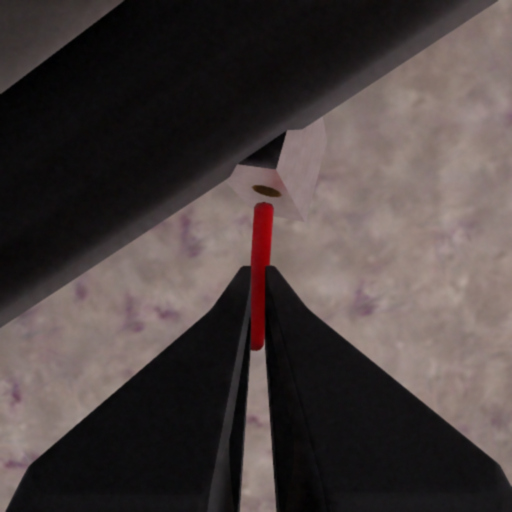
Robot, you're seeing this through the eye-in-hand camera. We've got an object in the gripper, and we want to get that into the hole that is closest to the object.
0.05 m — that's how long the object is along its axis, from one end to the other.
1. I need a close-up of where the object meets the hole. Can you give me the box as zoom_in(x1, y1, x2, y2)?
zoom_in(160, 140, 320, 300)
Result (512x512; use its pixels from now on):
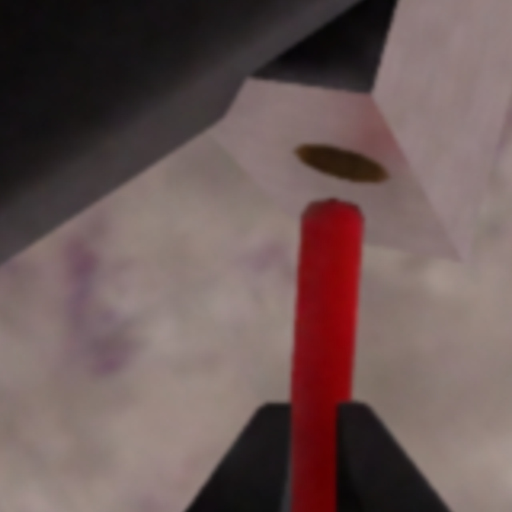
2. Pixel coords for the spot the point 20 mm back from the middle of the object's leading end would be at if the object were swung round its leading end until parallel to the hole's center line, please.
(279, 392)
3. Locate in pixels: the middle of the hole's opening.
(341, 164)
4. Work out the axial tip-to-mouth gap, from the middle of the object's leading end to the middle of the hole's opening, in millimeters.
2.6
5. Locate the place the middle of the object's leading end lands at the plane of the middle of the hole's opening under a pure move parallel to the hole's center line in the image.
(341, 173)
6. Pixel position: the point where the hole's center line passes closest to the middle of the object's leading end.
(334, 190)
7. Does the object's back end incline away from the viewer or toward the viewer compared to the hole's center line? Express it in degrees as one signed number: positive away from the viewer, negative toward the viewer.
15
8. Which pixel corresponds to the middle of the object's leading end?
(334, 198)
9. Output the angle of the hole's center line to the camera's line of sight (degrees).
73
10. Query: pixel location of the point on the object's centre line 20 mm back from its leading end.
(320, 396)
